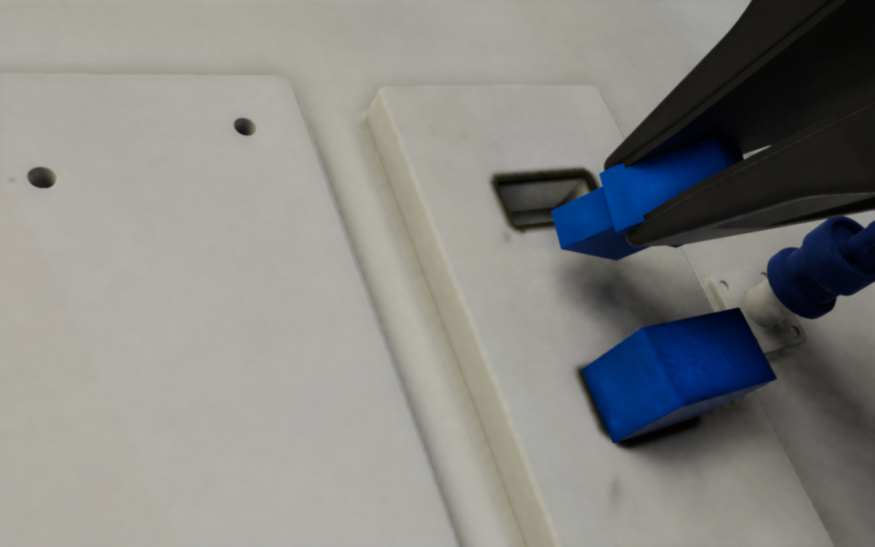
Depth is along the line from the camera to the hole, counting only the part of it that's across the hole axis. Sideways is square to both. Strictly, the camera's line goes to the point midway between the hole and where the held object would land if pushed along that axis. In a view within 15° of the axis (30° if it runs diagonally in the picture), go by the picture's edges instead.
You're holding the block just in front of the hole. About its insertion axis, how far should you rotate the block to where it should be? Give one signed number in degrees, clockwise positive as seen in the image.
-3°
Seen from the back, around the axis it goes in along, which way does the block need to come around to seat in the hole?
Counterclockwise
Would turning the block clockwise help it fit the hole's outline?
No.
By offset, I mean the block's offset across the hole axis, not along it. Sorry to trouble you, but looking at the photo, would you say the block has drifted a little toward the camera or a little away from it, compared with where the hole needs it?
toward
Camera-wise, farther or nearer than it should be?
Nearer
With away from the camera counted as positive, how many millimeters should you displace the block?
9.9 mm
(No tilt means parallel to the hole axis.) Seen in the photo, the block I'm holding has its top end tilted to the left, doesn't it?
No
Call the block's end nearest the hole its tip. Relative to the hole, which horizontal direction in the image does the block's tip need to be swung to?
Right
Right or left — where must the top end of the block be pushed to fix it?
It must be pushed to the left.
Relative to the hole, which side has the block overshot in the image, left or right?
Right
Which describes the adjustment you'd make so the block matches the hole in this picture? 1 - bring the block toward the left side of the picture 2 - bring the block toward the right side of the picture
1
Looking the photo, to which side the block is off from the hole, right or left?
Right
